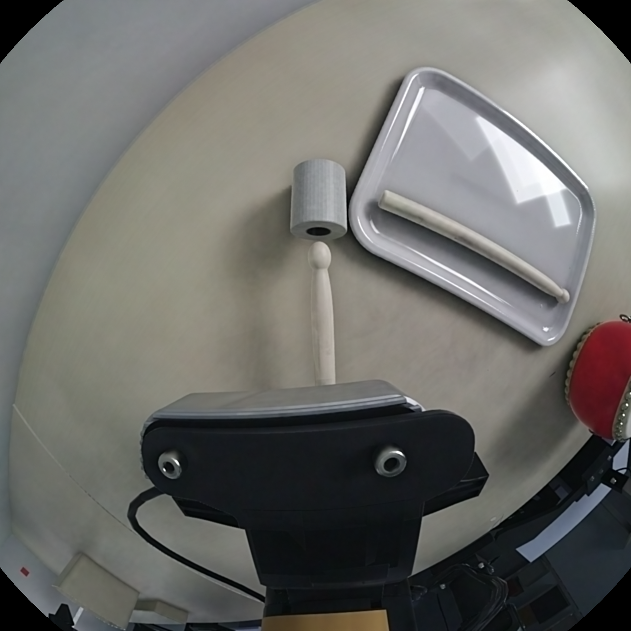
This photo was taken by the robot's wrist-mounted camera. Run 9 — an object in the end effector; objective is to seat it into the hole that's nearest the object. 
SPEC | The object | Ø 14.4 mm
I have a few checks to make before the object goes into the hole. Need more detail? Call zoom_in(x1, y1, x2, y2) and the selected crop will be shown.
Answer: zoom_in(250, 210, 360, 320)
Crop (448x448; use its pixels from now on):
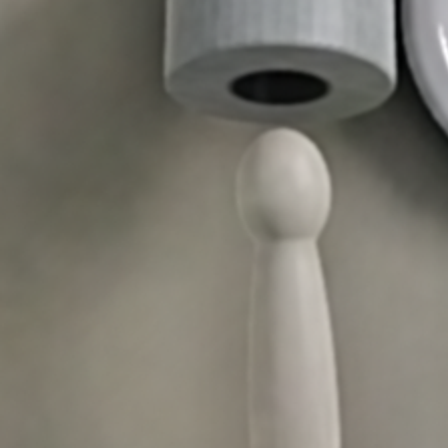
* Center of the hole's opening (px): (279, 88)
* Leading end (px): (279, 128)
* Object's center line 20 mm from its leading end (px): (286, 258)
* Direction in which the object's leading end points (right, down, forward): [-0.05, -0.97, -0.22]

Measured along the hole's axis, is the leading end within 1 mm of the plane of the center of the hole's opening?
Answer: No
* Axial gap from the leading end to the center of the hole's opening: 7.8 mm
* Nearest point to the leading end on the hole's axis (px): (279, 134)
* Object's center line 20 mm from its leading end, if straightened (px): (279, 255)
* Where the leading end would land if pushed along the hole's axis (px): (280, 81)

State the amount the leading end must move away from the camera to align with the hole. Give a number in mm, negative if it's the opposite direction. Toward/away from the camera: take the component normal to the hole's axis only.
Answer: 2.8

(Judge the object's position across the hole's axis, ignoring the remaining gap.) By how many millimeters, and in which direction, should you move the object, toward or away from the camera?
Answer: 2.8 mm away from the camera

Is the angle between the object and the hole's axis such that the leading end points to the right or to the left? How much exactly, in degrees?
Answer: Left, 3 degrees

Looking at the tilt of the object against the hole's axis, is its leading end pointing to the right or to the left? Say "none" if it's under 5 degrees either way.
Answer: none

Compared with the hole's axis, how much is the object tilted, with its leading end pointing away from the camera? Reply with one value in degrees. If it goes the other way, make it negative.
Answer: -16

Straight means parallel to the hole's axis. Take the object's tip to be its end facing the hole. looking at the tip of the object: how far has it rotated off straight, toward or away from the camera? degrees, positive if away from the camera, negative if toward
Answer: -16°
